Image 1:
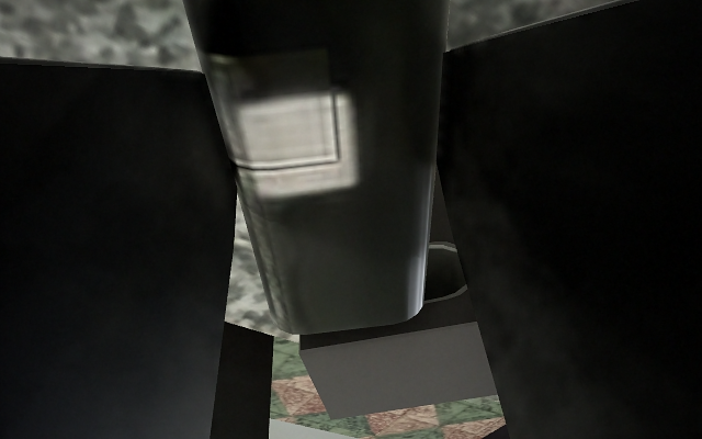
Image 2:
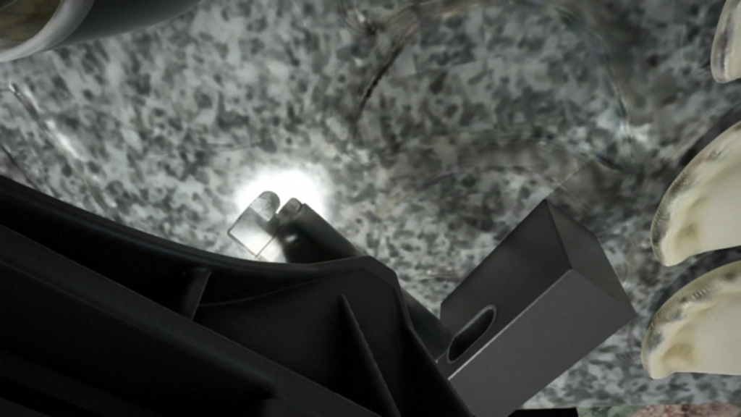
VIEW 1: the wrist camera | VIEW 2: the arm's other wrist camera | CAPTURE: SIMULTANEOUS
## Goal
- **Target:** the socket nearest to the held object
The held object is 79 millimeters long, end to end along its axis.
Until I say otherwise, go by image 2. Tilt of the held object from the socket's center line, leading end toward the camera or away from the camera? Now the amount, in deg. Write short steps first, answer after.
If it were straight, the held object would be seen about 68° from end-on
It's seen about 63° from end-on
Its back end leans 68 - 63 = 5° toward the camera, so its leading end points away from the camera
=> Away, 5°
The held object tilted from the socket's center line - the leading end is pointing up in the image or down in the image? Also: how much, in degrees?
Down, 6°
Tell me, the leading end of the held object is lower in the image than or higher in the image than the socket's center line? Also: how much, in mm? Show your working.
Leading end at (429, 355), socket at (470, 333)
Gap along the axis ≈ 10.7 mm
Pushed straight in, it lands at (454, 371)
Its miss has a component of 40.9 px down in the image
Scale that way ≈ 2.87 px/mm
Offset = 40.9 / 2.87 = 14.3 mm
=> Lower, 14.3 mm
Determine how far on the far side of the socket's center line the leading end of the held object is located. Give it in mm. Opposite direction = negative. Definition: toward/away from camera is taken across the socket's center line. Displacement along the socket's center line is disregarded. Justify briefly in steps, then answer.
Image 2: leading end at (429, 355), socket at (470, 333)
Image 1: leading end at (347, 301), socket at (402, 276)
Let g be the gap along the axis, d the offset away from image 2's camera, and s the offset downward in image 2
s ≈ 14.3 mm
In image 2 it looks 7.4 mm out along the axis: 0.91 g + 0.41 d - 0.02 s = 7.4
In image 1 it looks -9.3 mm across the axis (right is positive): -0.54 d - 0.84 s = -9.3
Solving: g = 10.7 mm, d = -5.0 mm
=> -5.0
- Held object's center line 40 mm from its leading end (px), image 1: (325, 72)
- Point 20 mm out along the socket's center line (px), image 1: (386, 197)
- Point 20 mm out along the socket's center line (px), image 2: (425, 303)
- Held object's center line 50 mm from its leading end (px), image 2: (319, 263)
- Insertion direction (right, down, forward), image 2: [0.82, 0.56, 0.12]
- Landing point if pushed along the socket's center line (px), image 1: (360, 339)
